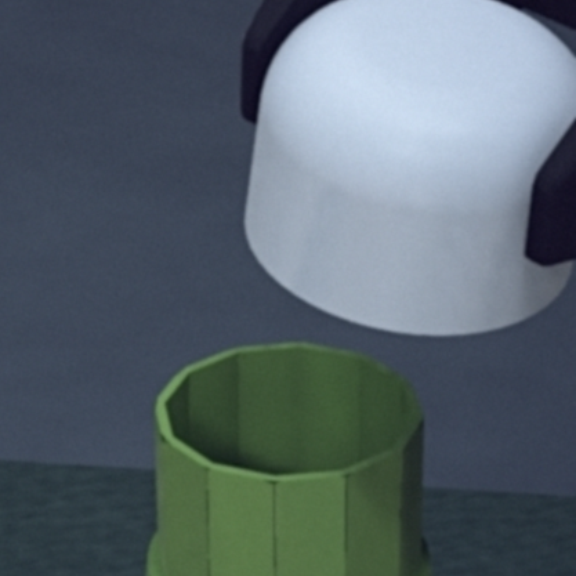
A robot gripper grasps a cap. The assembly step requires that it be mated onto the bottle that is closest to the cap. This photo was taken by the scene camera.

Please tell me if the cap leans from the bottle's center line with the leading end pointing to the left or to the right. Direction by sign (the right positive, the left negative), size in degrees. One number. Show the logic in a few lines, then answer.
Leading end at (407, 237)
30 mm back along its center line: (439, 42)
If it were straight, that would be at (411, 29)
The difference has a component of 27.9 px to the right
At about 7.95 px/mm, that's 27.9 / 7.95 = 3.5 mm
Its back end leans asin(3.5 / 30) = 7° that way, so its leading end points to the left
=> -7
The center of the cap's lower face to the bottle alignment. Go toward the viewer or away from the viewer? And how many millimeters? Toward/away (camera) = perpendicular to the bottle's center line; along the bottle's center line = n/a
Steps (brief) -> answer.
Leading end at (407, 237), bottle at (288, 409)
Gap along the axis ≈ 30.9 mm
Pushed straight on, it lands at (404, 437)
Its miss has a component of 26.3 px toward the viewer
Scale that way ≈ 3.77 px/mm
Offset = 26.3 / 3.77 = 7.0 mm
=> away, 7.0 mm
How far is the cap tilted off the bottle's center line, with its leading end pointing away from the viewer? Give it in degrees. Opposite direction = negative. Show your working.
If it were straight, the cap would be seen about 62° from end-on
It's seen about 56° from end-on
Its back end leans 62 - 56 = 6° toward the viewer, so its leading end points away from the viewer
=> 6
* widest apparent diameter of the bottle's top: 268 px
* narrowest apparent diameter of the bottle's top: 138 px
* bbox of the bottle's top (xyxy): [155, 342, 422, 481]
